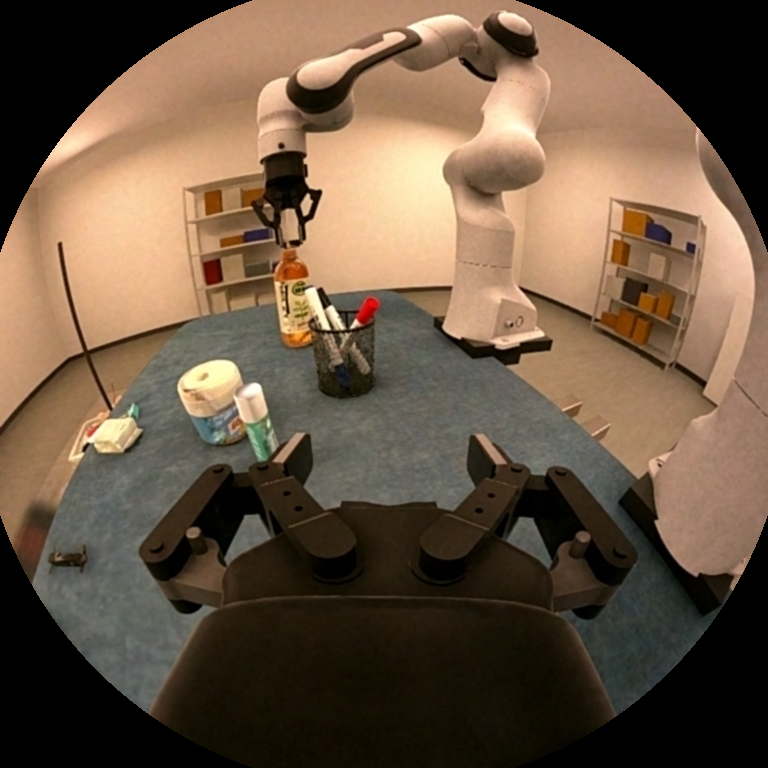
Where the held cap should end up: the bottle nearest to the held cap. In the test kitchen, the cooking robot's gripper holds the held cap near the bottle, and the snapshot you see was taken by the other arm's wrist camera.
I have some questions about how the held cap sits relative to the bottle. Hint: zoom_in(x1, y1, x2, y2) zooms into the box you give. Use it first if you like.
zoom_in(240, 200, 340, 300)
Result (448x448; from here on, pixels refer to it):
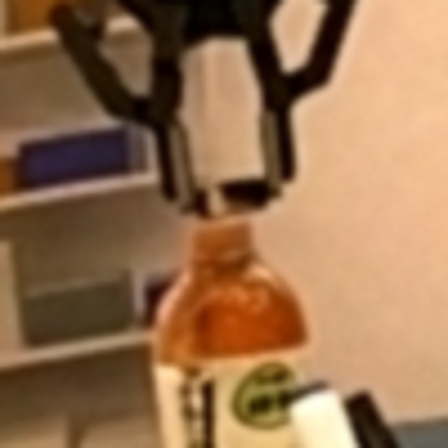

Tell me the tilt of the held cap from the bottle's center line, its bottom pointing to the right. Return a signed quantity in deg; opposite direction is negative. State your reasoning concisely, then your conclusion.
Bottom at (234, 215)
10 mm back along its center line: (231, 192)
If it were straight, that would be at (232, 192)
The difference has a component of 1.6 px to the left
At about 2.41 px/mm, that's 1.6 / 2.41 = 0.7 mm
Its top leans asin(0.7 / 10) = 4° that way, so its bottom points to the right
Final answer: 4

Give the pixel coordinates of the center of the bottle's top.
(220, 224)

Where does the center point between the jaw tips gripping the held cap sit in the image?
(230, 190)

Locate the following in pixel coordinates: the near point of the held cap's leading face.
(234, 213)

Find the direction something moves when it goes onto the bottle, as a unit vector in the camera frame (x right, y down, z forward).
[0.01, 0.85, 0.52]

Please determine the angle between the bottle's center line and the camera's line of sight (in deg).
87

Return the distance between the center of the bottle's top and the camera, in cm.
53.5 cm

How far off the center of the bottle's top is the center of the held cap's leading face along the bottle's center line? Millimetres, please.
2.4 mm

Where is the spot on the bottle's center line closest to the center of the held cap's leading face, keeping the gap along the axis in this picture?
(220, 218)

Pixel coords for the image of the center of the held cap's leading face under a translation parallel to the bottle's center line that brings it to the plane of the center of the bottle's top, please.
(235, 221)
